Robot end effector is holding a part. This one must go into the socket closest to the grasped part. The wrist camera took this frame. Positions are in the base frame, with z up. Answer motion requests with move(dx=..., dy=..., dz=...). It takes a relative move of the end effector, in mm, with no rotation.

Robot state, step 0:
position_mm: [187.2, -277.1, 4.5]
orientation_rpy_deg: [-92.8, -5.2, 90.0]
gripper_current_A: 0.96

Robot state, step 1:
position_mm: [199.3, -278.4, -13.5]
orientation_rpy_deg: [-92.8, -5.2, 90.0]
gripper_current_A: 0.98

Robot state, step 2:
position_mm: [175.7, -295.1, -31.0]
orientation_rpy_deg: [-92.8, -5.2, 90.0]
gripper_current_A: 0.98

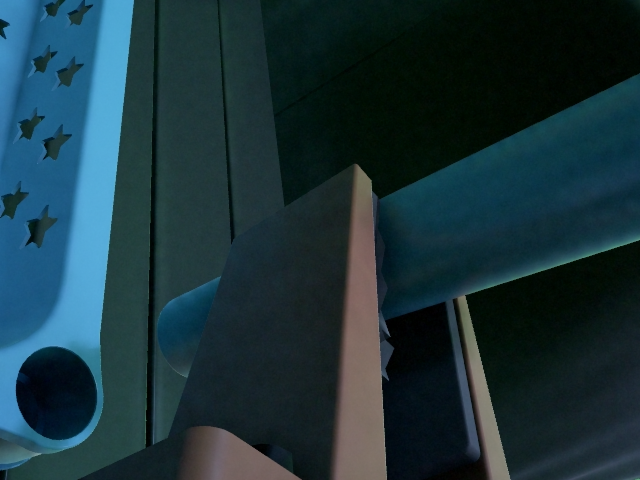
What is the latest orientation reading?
[-92.8, -5.2, 90.0]

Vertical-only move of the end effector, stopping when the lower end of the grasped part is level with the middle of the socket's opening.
move(dx=0.0, dy=0.0, dz=-25.7)

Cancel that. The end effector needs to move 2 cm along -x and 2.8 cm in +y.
move(dx=-20.0, dy=28.0, dz=0.0)

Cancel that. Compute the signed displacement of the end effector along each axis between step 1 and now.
[-23.6, -16.7, -17.5]
